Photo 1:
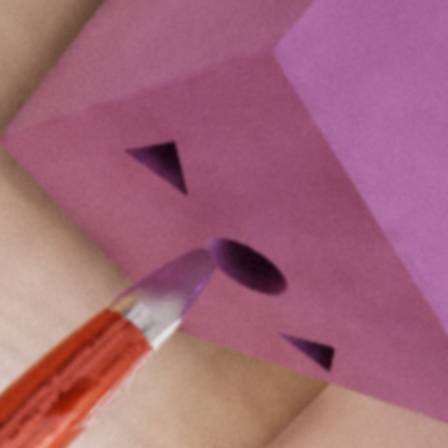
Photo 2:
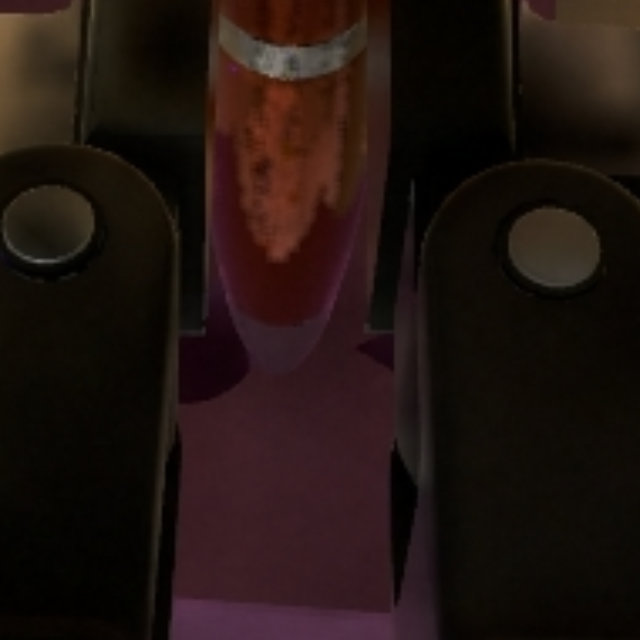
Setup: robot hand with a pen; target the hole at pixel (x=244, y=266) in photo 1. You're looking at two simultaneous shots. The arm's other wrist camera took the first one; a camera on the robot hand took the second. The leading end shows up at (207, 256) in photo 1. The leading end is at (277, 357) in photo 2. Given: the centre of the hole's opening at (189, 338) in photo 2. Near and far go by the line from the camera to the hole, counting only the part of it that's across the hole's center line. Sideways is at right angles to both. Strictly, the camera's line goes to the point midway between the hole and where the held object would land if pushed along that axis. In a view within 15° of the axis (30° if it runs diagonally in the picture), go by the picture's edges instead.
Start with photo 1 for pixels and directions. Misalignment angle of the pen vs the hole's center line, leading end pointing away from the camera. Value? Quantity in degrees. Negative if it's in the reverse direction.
4

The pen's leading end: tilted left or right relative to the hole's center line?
right

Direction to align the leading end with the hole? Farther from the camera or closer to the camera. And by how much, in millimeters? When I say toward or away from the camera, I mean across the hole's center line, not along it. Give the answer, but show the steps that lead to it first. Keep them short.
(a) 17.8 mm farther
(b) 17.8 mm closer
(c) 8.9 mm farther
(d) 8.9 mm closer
Photo 1: leading end at (207, 256), hole at (244, 266)
Photo 2: leading end at (277, 357), hole at (189, 338)
Let g be the gap along the axis, d the offset away from photo 1's camera, and s the offset to the right in photo 1
s ≈ -5.0 mm
In photo 1 it looks 1.4 mm out along the axis: 0.93 g + 0.36 d + 0.01 s = 1.4
In photo 2 it looks -3.7 mm out along the axis: 0.49 g + 0.83 d - 0.25 s = -3.7
Solving: g = 5.0 mm, d = -8.9 mm
=> c
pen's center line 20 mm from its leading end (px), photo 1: (102, 355)
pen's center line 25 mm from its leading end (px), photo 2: (284, 215)
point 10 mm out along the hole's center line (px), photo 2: (176, 286)
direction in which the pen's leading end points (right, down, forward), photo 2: [-0.01, 0.62, 0.78]
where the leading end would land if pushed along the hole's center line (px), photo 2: (282, 382)
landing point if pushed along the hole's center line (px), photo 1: (232, 227)
